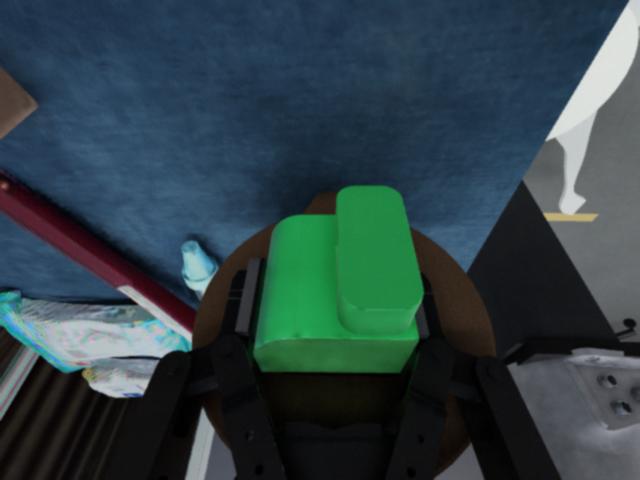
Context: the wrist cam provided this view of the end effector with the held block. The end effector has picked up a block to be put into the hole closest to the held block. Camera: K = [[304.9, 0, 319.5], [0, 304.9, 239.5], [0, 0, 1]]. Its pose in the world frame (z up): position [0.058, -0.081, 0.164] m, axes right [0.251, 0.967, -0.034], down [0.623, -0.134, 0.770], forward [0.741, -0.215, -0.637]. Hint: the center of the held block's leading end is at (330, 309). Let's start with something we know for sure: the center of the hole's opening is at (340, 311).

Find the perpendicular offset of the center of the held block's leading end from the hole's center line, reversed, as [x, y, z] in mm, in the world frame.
[1.3, 5.3, 0.1]
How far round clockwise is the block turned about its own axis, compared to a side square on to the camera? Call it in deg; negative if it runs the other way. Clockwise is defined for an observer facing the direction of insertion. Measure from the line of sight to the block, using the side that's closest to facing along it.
-1
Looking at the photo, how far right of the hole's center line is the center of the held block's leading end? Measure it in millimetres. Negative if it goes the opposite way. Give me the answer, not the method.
-5.5
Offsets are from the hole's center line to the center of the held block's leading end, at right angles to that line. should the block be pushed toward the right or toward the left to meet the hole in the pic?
toward the right
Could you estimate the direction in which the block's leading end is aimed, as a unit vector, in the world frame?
[0.97, -0.24, 0.01]
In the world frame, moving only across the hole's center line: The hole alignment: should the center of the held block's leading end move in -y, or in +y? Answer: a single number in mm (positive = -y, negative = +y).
-5.3
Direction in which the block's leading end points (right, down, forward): [0.02, 0.65, 0.76]
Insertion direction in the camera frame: [0.02, 0.64, 0.77]
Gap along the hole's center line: 2.1 mm
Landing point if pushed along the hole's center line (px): (329, 311)
